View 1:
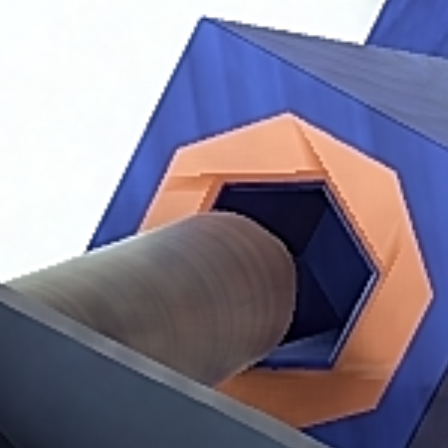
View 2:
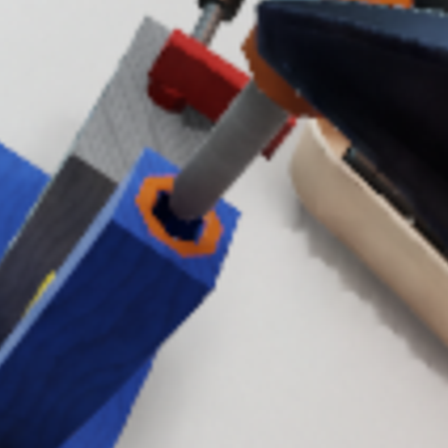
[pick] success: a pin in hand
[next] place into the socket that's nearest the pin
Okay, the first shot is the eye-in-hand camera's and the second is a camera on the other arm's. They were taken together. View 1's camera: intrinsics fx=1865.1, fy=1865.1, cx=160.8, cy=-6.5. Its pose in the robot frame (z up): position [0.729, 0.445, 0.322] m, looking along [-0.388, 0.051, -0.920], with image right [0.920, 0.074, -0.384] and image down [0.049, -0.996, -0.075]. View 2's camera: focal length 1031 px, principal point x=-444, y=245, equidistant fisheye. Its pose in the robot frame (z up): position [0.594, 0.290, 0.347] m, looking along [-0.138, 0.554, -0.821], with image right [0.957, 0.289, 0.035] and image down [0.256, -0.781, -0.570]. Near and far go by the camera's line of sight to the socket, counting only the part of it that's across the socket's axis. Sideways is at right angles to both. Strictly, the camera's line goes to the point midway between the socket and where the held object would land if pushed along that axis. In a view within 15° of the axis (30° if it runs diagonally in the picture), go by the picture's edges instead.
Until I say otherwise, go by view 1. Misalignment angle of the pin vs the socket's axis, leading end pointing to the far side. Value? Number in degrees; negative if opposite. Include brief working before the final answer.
Leading end at x=251, y=276
20 mm back along its center line: x=115, y=337
If it were straight, that would be at x=129, y=299
The difference has a component of 20.7 px to the far side
At about 16.38 px/mm, that's 20.7 / 16.38 = 1.3 mm
Its rear end leans asin(1.3 / 20) = 4° that way, so its leading end points to the near side
Answer: -4

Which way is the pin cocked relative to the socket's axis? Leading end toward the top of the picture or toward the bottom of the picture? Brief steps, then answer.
Leading end at x=251, y=276
20 mm back along its center line: x=115, y=337
If it were straight, that would be at x=129, y=299
The difference has a component of 35.6 px toward the bottom of the picture
At about 18.2 px/mm, that's 35.6 / 18.2 = 2.0 mm
Its rear end leans asin(2.0 / 20) = 6° that way, so its leading end points toward the top of the picture
Answer: up

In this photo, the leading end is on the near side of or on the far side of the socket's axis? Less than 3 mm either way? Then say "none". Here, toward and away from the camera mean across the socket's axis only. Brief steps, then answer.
View 1: leading end at x=251, y=276, socket at x=274, y=274
View 2: leading end at x=181, y=207, socket at x=179, y=214
Let g be the gap along the axis, d the offset away from view 1's camera, and s the offset downward in view 1
s ≈ -0.2 mm
In view 1 it looks 1.5 mm out along the axis: 0.33 g + 0.94 d = 1.5
In view 2 it looks 1.4 mm out along the axis: 0.77 g - 0.49 d - 0.41 s = 1.4
Solving: g = 2.2 mm, d = 0.8 mm
Answer: none

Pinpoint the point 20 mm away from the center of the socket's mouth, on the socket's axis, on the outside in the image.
x=158, y=296

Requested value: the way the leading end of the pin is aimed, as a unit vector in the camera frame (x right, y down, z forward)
[0.42, -0.03, 0.91]

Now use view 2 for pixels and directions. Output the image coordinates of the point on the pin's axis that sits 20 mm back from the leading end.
x=227, y=151

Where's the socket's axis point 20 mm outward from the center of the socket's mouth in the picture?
x=227, y=152

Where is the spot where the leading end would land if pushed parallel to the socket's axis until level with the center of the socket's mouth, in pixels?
x=176, y=213

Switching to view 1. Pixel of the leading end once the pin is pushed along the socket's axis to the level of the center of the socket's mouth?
x=262, y=273

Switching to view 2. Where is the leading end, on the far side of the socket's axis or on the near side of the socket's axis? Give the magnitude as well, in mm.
0.5 mm to the near side

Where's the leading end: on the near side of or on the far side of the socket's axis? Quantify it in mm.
0.5 mm to the near side
